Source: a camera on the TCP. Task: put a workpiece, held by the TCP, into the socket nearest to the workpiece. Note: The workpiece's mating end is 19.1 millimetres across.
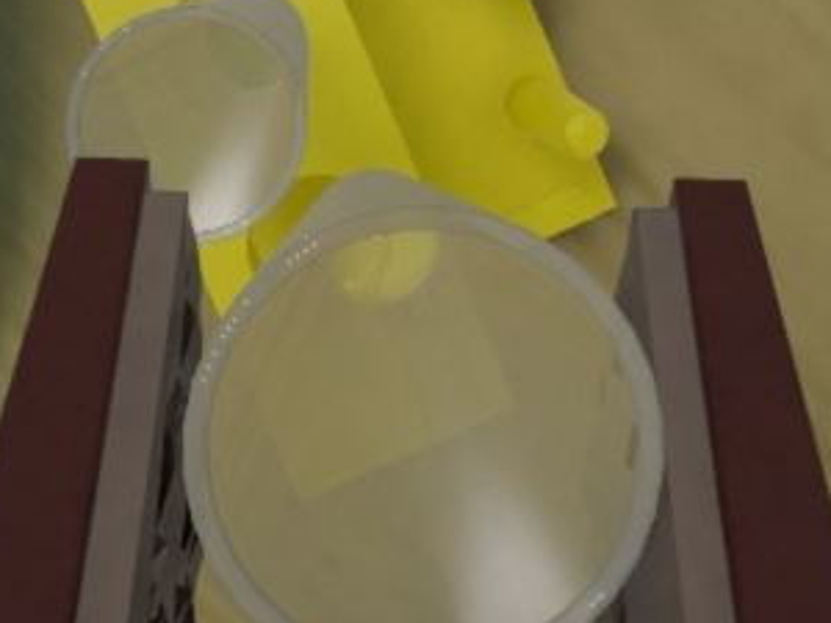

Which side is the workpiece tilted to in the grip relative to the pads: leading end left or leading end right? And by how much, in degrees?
0 degrees
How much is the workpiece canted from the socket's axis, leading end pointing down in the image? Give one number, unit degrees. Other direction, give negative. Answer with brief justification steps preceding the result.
Leading end at (375, 234)
50 mm back along its center line: (379, 253)
If it were straight, that would be at (390, 292)
The difference has a component of 39.4 px up in the image
At about 8.3 px/mm, that's 39.4 / 8.3 = 4.7 mm
Its rear end leans asin(4.7 / 50) = 5° that way, so its leading end points down in the image
So: 5
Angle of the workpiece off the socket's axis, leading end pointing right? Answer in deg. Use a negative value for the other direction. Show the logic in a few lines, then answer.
Leading end at (375, 234)
50 mm back along its center line: (379, 253)
If it were straight, that would be at (390, 292)
The difference has a component of 10.4 px left
At about 8.33 px/mm, that's 10.4 / 8.33 = 1.2 mm
Its rear end leans asin(1.2 / 50) = 1° that way, so its leading end points right
So: 1
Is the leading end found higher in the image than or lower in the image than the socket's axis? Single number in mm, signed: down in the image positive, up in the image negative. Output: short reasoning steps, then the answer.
Leading end at (375, 234), socket at (320, 248)
Gap along the axis ≈ 2.6 mm
Pushed straight in, it lands at (374, 232)
Its miss has a component of 15.2 px up in the image
Scale that way ≈ 6.74 px/mm
Offset = 15.2 / 6.74 = 2.3 mm
So: -2.3
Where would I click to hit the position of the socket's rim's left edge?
(245, 248)
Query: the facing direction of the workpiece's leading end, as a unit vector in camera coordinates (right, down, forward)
[-0.03, 0.07, 1.00]
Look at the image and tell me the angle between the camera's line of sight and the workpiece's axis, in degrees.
3 degrees
